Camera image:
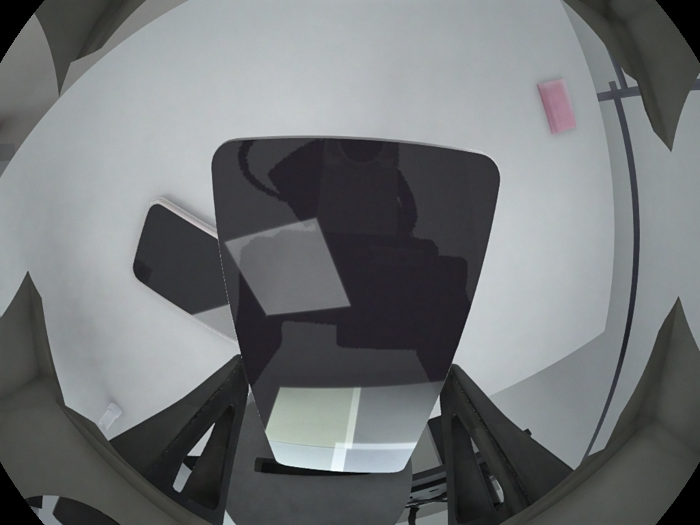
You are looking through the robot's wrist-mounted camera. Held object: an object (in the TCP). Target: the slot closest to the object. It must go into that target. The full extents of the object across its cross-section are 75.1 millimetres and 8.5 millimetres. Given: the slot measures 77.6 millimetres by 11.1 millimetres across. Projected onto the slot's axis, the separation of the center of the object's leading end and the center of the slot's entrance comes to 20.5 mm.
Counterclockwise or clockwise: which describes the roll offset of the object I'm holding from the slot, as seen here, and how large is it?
Clockwise, 5.8°.
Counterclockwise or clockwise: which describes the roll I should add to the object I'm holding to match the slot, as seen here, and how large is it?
Counterclockwise, 5.8°.
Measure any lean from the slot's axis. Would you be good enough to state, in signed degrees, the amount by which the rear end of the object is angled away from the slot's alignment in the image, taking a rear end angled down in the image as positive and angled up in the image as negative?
-13.4°
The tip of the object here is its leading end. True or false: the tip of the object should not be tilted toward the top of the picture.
False
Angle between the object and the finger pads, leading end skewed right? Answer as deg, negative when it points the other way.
-0.1
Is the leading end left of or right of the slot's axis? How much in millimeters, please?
right, 19 mm
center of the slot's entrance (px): (311, 468)
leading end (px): (339, 465)
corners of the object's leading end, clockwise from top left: (283, 453), (397, 460), (397, 472), (281, 464)
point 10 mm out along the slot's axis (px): (310, 465)
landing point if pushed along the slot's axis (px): (339, 470)
